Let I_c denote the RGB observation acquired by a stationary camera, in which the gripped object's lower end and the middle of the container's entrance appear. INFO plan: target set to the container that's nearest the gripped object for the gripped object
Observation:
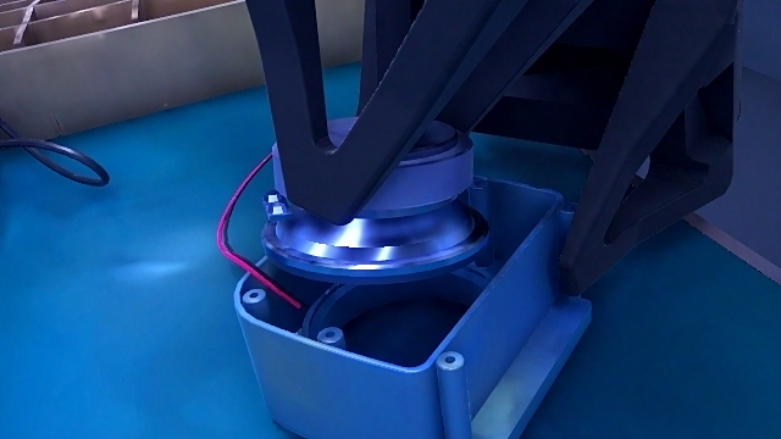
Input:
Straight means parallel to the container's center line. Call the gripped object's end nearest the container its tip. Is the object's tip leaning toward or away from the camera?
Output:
It's leaning toward the camera.

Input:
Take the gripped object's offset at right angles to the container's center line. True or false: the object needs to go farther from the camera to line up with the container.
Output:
True

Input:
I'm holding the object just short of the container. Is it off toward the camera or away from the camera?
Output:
It's off toward the camera.

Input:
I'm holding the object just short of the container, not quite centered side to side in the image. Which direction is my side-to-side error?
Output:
Leftward.

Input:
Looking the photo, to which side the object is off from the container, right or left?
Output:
Left

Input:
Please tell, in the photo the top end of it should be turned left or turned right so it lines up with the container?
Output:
left

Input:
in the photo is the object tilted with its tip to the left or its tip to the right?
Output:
left

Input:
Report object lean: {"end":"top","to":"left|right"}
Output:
{"end":"top","to":"right"}
